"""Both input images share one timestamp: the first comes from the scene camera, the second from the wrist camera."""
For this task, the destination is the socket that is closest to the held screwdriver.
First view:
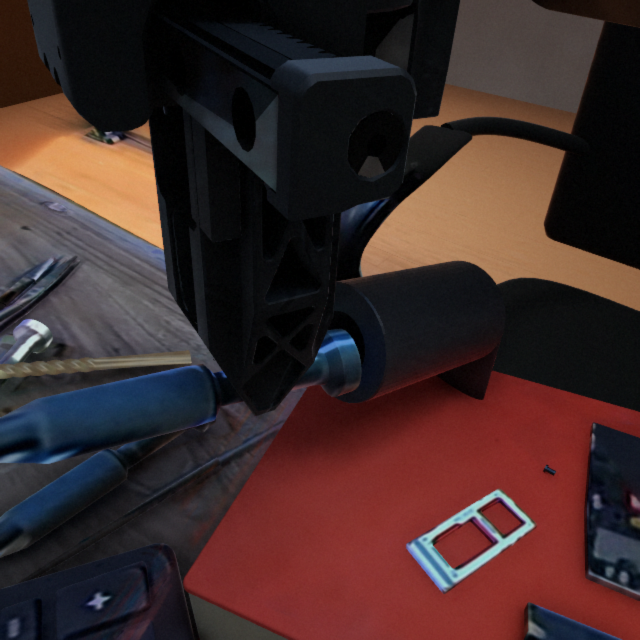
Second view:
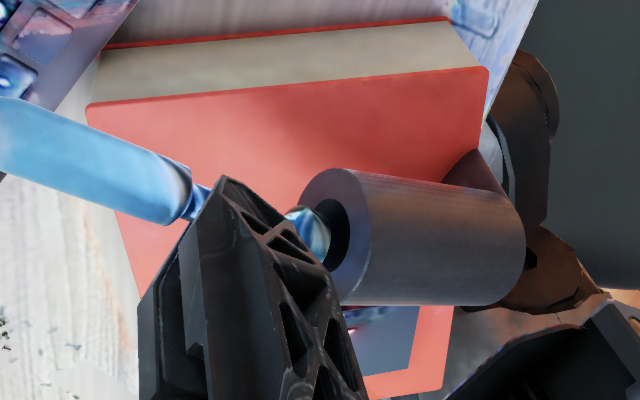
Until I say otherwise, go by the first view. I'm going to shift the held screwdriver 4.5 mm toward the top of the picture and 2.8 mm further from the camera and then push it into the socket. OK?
Not yet. Tilt the held screwdriver's back end 3 deg toward the bottom of the picture and 14 deg nearer to the camera, pivoting on its leading end. Then make that move, and guide it straight in.
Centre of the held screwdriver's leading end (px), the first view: (344, 359)
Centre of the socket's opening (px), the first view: (340, 343)
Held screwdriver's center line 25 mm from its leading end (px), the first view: (258, 379)
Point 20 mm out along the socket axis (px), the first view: (283, 359)
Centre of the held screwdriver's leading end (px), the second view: (307, 245)
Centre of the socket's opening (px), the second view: (327, 235)
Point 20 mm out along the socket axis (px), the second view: (257, 230)
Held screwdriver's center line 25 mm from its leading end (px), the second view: (226, 213)
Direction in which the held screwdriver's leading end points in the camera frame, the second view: [0.74, 0.33, 0.58]
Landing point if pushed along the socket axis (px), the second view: (316, 245)
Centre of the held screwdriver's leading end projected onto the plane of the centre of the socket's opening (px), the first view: (351, 357)
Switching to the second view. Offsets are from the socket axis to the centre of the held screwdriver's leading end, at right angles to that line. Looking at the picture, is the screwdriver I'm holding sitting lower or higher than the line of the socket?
lower
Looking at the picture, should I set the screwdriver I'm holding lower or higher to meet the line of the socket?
higher
